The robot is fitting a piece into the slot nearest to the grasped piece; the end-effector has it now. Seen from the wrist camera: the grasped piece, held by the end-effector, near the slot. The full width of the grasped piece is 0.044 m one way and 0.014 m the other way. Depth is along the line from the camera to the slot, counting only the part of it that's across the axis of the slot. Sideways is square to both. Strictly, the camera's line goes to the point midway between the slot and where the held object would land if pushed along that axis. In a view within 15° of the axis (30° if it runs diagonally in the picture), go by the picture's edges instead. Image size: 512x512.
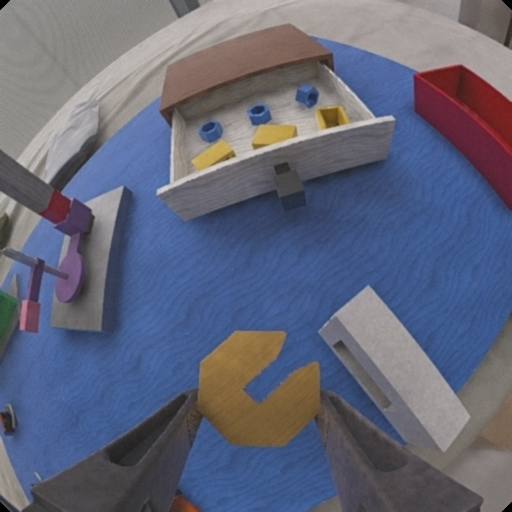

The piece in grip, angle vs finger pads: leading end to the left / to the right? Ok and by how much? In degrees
Right, 45 degrees
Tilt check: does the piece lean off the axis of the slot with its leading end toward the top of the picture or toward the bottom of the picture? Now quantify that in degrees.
Up, 10 degrees
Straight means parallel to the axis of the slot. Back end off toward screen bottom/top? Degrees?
Toward screen bottom, 10°
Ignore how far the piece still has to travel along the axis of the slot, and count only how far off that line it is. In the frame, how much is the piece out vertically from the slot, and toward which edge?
28.6 mm, toward the top edge
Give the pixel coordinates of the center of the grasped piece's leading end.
x=299, y=349
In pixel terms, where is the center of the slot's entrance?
x=364, y=378
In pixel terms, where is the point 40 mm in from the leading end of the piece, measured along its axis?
x=225, y=418
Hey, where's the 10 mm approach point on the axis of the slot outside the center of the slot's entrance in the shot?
x=349, y=392
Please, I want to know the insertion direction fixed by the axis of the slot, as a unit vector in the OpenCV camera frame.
[0.83, -0.50, 0.26]
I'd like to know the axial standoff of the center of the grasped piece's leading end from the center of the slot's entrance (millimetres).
18.7 mm
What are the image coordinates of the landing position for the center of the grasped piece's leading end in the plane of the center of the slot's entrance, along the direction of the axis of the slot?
x=334, y=322
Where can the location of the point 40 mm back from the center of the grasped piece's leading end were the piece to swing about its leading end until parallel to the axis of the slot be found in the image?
x=214, y=405
